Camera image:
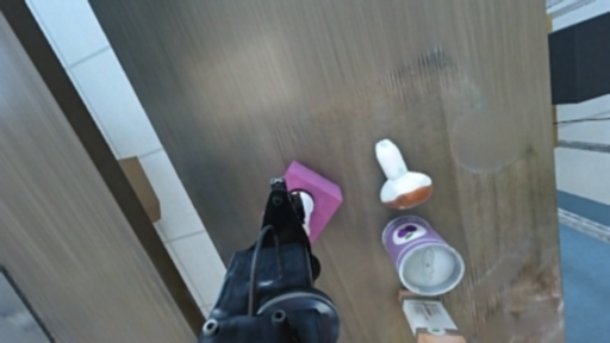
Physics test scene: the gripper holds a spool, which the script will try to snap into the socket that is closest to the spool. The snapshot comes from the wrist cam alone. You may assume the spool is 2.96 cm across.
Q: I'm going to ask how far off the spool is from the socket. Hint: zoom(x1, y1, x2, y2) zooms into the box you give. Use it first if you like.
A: zoom(230, 150, 350, 270)
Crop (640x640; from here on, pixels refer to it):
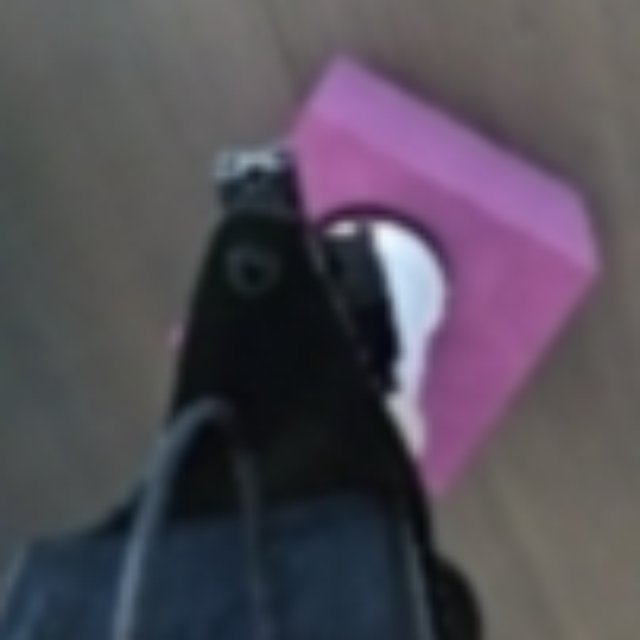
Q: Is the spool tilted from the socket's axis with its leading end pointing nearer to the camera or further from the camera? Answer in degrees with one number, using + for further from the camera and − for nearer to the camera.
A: -4
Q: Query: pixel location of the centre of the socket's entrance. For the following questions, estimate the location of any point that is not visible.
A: (368, 281)
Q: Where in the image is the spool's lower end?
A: (371, 287)
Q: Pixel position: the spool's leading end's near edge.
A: (387, 222)
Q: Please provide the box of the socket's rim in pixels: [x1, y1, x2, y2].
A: [287, 204, 449, 354]
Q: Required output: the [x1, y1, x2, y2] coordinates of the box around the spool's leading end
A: [298, 220, 444, 352]
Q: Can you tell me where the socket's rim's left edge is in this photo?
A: (289, 261)
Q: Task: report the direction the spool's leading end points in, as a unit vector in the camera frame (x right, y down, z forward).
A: [0.11, -0.32, 0.94]
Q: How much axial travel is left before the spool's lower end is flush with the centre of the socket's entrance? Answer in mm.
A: Hard to tell at this size: probably 0 to 17 mm. A closer look would help.
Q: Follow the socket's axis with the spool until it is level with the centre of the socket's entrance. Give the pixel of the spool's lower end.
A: (372, 282)
